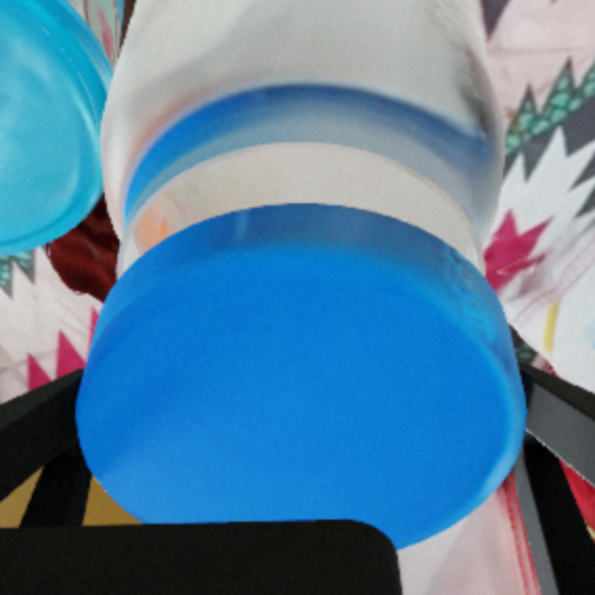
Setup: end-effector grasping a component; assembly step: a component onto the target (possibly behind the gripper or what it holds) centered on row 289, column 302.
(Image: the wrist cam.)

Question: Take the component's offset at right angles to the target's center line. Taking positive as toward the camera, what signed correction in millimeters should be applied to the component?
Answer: +5.6 mm
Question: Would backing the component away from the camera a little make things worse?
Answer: Yes
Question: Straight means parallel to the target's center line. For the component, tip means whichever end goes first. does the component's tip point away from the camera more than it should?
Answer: yes
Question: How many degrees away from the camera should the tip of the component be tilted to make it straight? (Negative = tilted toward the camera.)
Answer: -2°
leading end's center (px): (304, 366)
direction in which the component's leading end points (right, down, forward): [-0.03, -0.62, 0.79]
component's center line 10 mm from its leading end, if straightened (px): (303, 409)
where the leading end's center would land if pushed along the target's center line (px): (305, 309)
